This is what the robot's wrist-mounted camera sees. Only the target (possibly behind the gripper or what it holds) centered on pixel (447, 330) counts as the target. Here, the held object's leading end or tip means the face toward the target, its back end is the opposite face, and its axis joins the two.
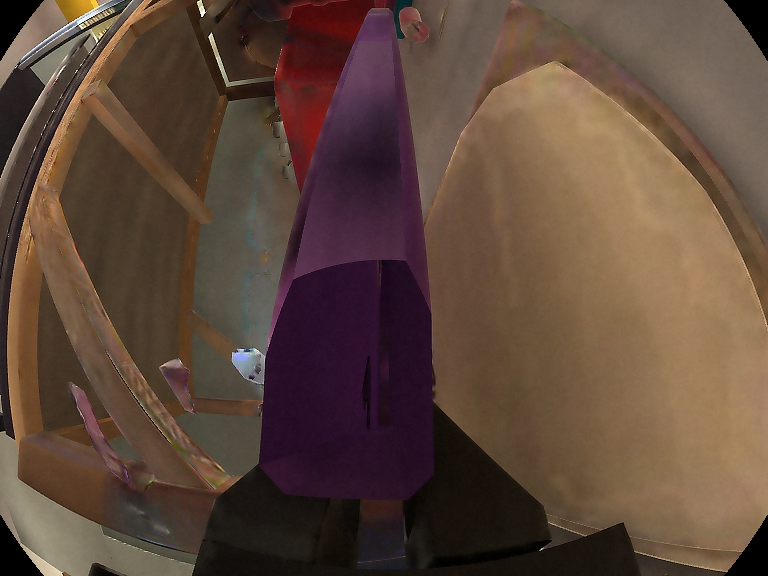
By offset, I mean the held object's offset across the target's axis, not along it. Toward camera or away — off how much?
18.2 mm away from the camera.
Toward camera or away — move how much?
18.2 mm toward the camera.
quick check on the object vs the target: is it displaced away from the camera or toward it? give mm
away from the camera, 18.2 mm
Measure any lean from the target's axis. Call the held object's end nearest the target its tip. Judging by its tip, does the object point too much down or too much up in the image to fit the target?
down
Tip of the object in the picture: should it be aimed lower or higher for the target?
higher
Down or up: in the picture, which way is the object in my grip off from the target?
up
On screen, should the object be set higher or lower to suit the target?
lower
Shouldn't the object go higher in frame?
No
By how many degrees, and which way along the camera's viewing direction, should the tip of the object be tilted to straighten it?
8.0° away from the camera
